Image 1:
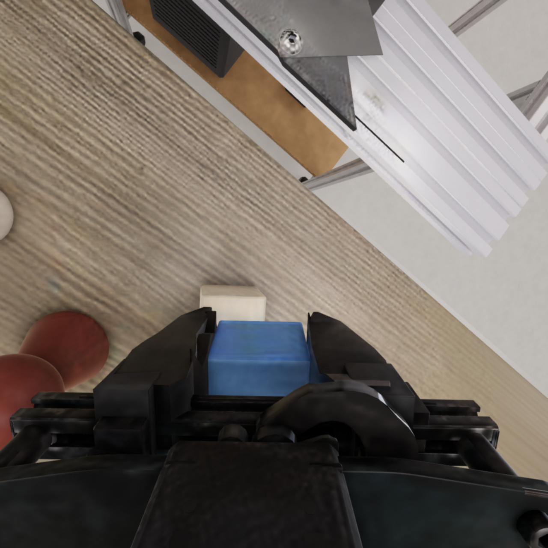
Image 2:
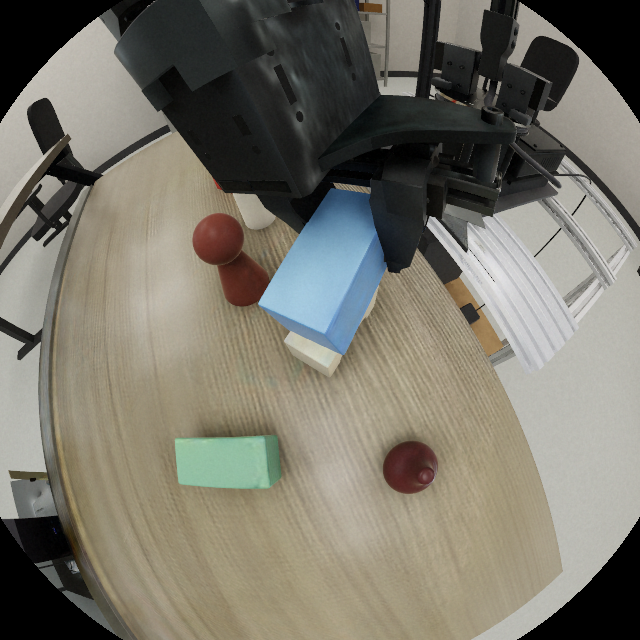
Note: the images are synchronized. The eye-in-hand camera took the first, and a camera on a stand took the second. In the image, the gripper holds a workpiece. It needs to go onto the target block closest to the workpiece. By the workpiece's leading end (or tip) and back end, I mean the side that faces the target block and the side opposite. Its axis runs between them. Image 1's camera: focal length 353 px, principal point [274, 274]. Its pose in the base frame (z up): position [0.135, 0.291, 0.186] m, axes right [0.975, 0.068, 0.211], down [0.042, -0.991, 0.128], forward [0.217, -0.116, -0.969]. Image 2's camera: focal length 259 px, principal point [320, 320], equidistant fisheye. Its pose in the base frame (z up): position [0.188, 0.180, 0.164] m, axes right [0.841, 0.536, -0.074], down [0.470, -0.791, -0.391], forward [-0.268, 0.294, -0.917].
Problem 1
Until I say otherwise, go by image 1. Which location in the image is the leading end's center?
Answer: [259, 394]
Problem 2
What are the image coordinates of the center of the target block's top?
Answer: [231, 359]
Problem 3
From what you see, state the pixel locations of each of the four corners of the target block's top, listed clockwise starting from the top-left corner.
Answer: [200, 294], [267, 296], [258, 419], [195, 422]
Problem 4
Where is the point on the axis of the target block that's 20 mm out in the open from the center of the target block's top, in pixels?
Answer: [235, 377]
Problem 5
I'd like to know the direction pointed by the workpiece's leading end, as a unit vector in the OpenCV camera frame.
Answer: [-0.01, -0.26, 0.97]
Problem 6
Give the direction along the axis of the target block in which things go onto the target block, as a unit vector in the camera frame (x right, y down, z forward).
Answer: [-0.21, -0.13, 0.97]
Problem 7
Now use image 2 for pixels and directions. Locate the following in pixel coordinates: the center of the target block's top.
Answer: [333, 311]
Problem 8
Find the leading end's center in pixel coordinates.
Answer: [345, 283]
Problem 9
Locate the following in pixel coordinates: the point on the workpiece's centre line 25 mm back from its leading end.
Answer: [329, 251]
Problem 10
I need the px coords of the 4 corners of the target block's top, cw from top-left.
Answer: [337, 263], [380, 283], [328, 368], [282, 340]
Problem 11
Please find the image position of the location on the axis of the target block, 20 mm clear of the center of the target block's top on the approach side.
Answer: [332, 294]
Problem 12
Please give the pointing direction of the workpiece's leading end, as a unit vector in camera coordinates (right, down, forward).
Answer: [0.31, 0.35, 0.88]
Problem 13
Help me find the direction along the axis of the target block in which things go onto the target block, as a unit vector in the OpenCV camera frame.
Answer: [0.07, 0.39, 0.92]
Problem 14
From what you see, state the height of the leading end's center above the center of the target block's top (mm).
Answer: 35.9 mm
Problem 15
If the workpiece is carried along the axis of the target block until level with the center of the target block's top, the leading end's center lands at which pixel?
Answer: [344, 316]
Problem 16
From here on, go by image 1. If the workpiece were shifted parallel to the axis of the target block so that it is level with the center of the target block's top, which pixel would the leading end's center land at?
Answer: [246, 359]
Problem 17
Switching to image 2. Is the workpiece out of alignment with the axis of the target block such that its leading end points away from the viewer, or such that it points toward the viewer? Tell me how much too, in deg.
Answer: away, 1.5 degrees
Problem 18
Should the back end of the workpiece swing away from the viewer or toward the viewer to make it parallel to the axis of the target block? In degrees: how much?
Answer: away, 1.5 degrees
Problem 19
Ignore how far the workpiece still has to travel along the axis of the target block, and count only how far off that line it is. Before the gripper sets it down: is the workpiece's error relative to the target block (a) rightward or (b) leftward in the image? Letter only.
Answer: a
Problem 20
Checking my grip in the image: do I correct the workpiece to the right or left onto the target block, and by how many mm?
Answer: Left, 6.1 mm
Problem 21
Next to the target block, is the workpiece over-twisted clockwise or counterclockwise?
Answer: counterclockwise
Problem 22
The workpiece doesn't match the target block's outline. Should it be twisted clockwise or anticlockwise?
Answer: clockwise
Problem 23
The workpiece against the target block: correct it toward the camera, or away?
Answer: away
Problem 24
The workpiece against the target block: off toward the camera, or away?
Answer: toward the camera
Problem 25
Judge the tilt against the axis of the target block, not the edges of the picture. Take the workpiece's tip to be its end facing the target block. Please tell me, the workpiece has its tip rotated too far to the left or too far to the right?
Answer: Too far to the right.
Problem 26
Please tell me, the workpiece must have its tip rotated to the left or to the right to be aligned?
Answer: To the left.
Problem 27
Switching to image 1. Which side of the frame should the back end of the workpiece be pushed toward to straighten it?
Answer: Right
